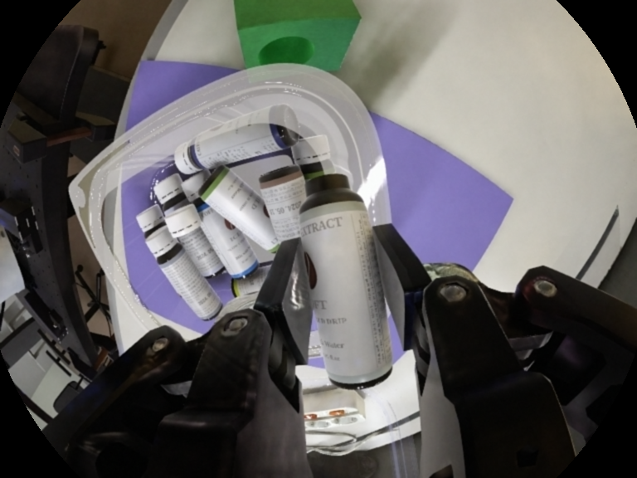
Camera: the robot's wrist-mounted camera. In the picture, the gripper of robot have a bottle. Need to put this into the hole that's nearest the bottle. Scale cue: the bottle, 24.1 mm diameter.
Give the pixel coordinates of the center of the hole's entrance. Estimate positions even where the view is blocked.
(286, 54)
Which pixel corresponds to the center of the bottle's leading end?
(326, 183)
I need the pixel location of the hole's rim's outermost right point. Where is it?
(314, 48)
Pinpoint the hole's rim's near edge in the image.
(281, 37)
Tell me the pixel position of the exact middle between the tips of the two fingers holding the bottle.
(341, 256)
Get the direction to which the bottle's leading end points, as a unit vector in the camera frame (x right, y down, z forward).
[-0.18, -0.98, 0.12]
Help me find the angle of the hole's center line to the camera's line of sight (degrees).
51
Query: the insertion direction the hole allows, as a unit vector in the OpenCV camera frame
[-0.23, -0.97, -0.12]
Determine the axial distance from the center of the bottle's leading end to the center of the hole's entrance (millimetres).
61.7
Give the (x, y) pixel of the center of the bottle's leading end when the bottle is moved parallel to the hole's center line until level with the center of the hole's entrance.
(291, 47)
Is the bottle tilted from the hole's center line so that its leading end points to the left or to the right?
right
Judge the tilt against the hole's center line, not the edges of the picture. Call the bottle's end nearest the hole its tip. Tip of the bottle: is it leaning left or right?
Right.
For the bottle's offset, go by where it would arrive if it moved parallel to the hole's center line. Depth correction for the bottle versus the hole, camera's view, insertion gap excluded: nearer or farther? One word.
farther
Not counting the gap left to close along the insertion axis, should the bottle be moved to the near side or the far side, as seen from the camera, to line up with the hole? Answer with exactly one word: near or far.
far
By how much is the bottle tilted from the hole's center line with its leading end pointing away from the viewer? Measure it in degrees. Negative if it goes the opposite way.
14
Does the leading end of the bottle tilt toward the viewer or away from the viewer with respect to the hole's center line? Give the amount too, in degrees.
14° away
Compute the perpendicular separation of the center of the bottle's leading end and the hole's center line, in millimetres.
5.1
